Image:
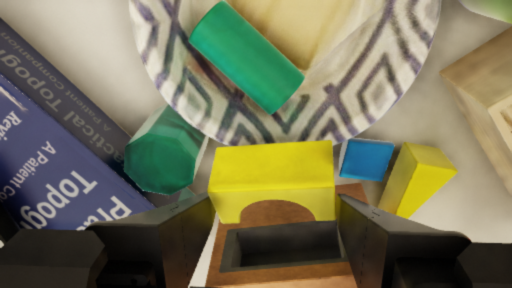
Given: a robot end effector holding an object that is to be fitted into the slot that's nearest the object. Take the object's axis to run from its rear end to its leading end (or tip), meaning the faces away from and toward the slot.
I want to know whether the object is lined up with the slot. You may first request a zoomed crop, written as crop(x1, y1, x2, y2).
crop(220, 78, 430, 288)
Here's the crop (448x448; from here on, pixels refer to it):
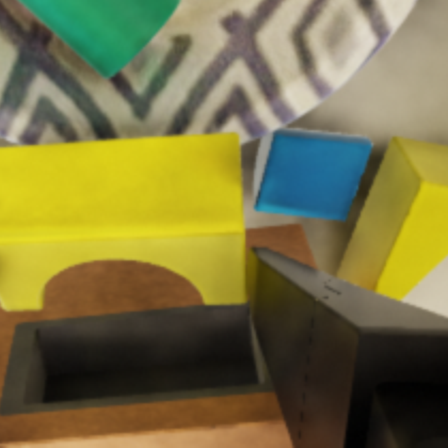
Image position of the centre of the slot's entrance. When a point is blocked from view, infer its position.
(141, 353)
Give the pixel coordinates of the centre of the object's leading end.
(125, 259)
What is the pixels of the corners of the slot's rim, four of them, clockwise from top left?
(34, 328), (249, 306), (266, 383), (23, 405)
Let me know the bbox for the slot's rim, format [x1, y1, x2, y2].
[23, 306, 266, 405]
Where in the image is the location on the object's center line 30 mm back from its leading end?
(107, 185)
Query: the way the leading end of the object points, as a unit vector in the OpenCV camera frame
[0.18, 0.67, 0.72]
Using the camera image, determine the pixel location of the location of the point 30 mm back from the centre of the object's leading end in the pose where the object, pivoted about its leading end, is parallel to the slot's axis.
(108, 155)
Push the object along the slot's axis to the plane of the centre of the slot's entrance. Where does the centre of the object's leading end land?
(140, 352)
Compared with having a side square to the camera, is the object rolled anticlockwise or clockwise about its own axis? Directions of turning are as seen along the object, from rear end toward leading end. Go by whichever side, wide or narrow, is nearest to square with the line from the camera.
clockwise
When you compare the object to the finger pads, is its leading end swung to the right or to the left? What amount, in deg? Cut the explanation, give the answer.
right, 7.5°
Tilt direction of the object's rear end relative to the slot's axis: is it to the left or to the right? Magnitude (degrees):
left, 2.3°
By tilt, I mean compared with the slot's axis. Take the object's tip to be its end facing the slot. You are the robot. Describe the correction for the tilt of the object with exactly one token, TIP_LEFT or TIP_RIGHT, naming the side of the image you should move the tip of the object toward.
TIP_LEFT
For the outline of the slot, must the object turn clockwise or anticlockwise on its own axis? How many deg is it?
anticlockwise, 5.3°
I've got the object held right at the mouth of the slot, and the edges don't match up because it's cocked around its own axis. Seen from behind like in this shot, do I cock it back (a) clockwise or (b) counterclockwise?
b
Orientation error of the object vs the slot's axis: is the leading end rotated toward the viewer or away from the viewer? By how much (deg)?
away, 21.4°
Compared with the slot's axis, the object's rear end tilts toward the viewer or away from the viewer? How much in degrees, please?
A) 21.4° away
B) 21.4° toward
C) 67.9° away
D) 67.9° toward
B
